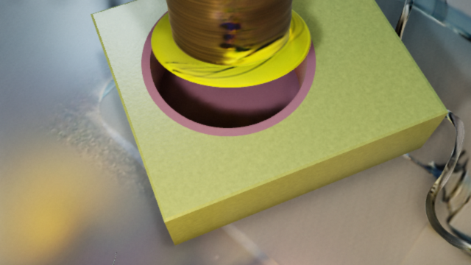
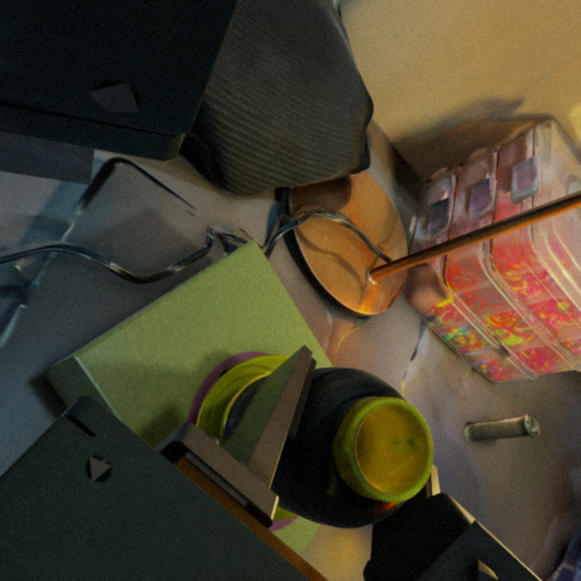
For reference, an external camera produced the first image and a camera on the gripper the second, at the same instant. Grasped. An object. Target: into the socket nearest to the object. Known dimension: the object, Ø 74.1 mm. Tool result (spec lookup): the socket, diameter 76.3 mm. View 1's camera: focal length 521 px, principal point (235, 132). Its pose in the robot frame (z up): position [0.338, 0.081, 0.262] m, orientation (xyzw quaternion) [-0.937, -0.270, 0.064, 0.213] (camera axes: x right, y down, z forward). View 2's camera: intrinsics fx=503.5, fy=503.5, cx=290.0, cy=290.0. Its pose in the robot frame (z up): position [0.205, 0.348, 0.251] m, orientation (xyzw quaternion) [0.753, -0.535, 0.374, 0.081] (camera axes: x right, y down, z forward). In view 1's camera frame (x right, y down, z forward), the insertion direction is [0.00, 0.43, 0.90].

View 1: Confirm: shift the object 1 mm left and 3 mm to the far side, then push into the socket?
Not yet. That move goes the wrong way. Tilt the object's rear end 19 deg to the near side, pivoting on its leading end. Move the object 1 mm left and 3 mm to the near side. Then push it straight in.
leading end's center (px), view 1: (231, 37)
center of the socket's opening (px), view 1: (228, 57)
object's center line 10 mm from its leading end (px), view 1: (230, 18)
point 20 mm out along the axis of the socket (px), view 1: (227, 32)
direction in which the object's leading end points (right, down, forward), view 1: [0.01, 0.71, 0.71]
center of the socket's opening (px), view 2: (263, 437)
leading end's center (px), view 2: (274, 434)
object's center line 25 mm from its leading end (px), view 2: (295, 436)
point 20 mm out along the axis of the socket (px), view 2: (290, 434)
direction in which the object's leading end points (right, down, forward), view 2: [-0.38, 0.22, 0.90]
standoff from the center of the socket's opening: 13 mm
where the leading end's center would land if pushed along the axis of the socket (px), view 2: (258, 436)
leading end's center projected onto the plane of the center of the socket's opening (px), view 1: (231, 52)
